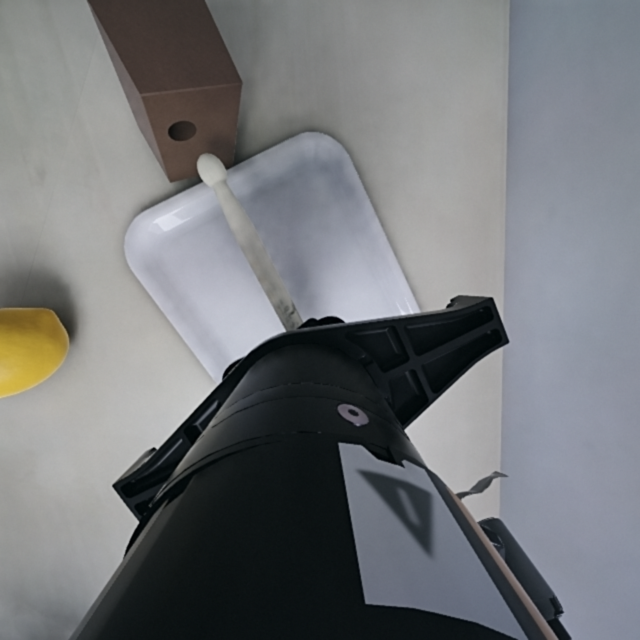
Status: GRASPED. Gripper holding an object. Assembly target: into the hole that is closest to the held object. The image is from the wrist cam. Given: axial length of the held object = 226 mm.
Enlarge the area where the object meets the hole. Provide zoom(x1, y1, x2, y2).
zoom(140, 80, 290, 230)
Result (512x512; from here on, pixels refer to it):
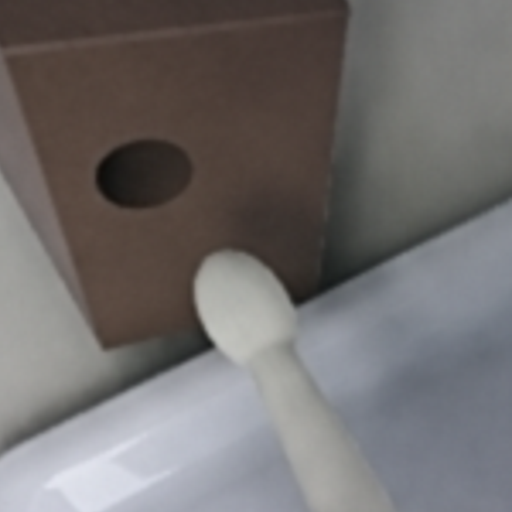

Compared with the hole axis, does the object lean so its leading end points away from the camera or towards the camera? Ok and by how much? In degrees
4° towards

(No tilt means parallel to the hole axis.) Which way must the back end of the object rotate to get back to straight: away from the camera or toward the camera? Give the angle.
Toward the camera, 4°

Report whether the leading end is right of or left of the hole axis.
right

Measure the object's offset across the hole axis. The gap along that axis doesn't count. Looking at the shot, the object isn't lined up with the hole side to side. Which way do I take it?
Left
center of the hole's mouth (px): (145, 175)
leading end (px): (217, 256)
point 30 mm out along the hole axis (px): (241, 355)
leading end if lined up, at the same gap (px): (194, 266)
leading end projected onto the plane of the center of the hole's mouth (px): (169, 165)
